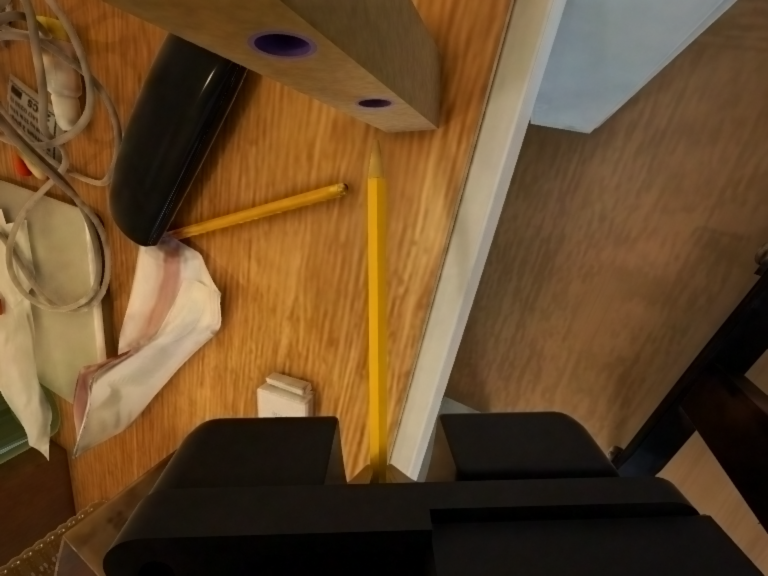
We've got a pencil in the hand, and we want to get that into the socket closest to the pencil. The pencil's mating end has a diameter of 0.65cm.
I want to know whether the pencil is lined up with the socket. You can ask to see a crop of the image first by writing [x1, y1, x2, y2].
[290, 80, 480, 270]
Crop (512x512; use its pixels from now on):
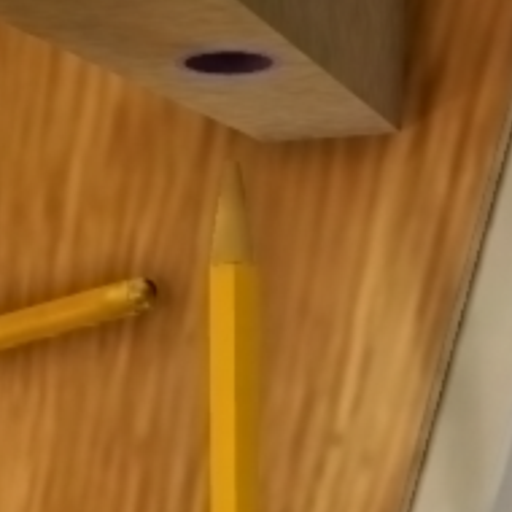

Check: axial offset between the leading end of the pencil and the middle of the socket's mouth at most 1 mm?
no
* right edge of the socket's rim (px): (274, 63)
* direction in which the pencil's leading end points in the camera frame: [-0.01, -1.00, -0.05]
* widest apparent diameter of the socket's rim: 90 px
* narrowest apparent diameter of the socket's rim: 22 px
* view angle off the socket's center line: 77°
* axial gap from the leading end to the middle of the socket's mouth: 12.9 mm
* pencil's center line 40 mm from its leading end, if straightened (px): (237, 450)

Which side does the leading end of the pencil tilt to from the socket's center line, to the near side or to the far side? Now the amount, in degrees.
far side, 12°

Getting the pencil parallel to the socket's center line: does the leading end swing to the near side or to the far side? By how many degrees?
near side, 12°

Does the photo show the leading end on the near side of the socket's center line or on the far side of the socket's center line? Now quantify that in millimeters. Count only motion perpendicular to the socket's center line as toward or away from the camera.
near side, 1.8 mm

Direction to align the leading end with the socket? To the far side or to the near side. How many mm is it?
far side, 1.8 mm
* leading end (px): (232, 162)
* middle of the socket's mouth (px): (229, 63)
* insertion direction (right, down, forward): [-0.01, -0.97, -0.26]
